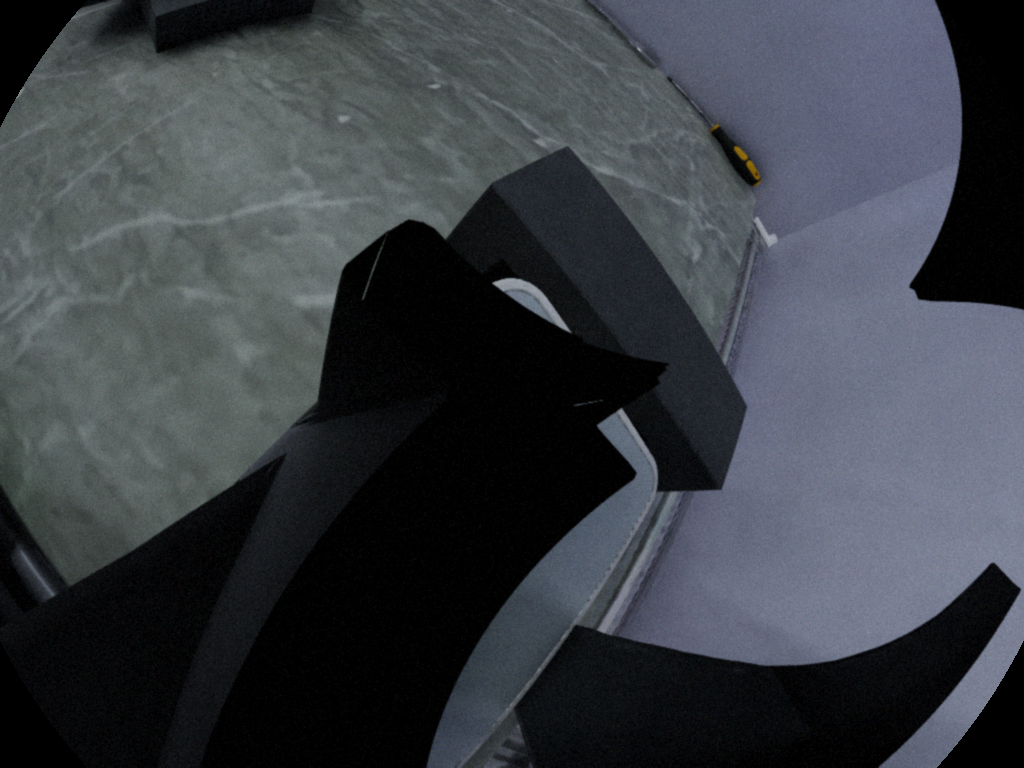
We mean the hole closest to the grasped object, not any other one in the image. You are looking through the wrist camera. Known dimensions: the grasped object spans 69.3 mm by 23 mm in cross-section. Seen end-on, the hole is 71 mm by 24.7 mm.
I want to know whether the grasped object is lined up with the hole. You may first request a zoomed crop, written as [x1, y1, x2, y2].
[380, 0, 960, 580]
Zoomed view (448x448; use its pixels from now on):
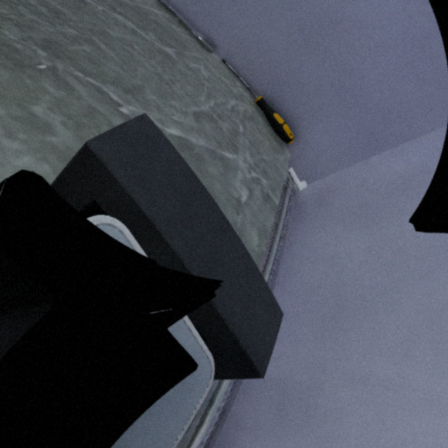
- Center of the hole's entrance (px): [134, 282]
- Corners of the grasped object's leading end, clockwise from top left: [72, 229], [118, 213], [217, 361], [168, 352]
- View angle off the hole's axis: 53 degrees
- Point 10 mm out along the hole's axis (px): [121, 299]
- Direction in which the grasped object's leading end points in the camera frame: [0.58, -0.71, 0.40]
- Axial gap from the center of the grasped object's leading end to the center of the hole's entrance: 15.4 mm
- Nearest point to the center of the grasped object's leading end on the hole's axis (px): [113, 308]
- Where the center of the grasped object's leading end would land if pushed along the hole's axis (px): [171, 269]

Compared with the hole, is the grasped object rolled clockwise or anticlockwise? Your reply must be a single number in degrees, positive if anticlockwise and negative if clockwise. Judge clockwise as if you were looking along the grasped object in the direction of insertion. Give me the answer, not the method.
-10

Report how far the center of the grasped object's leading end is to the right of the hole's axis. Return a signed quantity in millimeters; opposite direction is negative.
8.0

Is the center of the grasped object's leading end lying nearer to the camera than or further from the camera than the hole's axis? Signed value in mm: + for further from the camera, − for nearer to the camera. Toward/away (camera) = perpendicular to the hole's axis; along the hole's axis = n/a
-18.6

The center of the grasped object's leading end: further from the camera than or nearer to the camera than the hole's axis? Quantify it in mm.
18.6 mm nearer

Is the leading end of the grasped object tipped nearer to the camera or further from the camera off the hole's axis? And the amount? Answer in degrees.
7 degrees nearer

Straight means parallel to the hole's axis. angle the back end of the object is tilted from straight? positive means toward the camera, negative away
-7°
